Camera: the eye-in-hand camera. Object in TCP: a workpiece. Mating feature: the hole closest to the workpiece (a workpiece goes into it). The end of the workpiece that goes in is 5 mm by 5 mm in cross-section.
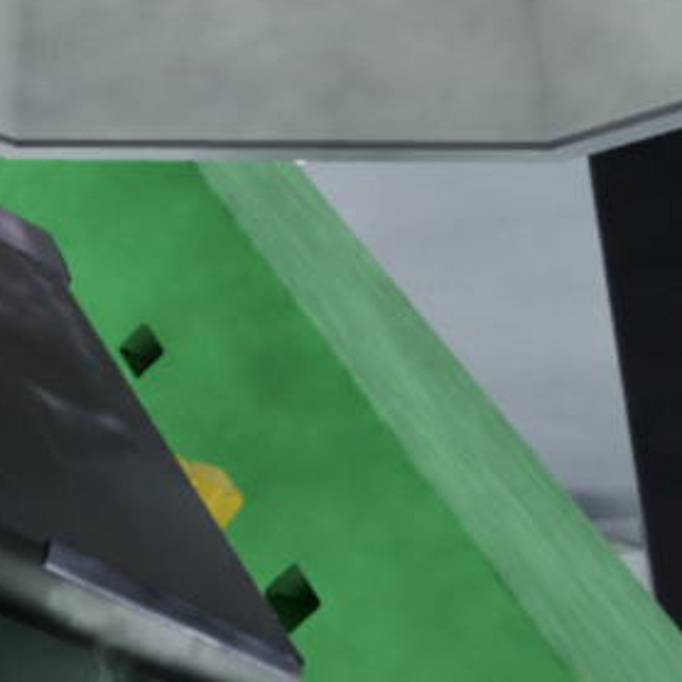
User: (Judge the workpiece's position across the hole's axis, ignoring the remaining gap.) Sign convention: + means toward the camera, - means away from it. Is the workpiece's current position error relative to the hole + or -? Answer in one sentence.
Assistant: The error is -.

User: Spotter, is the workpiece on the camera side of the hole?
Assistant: No

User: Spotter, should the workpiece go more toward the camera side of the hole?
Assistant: Yes

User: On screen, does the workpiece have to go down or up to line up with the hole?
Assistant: Down

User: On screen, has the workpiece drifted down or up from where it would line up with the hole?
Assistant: Up

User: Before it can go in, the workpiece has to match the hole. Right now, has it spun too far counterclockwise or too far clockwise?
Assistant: counterclockwise

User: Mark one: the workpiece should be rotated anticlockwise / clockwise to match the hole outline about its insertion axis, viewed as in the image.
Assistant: clockwise
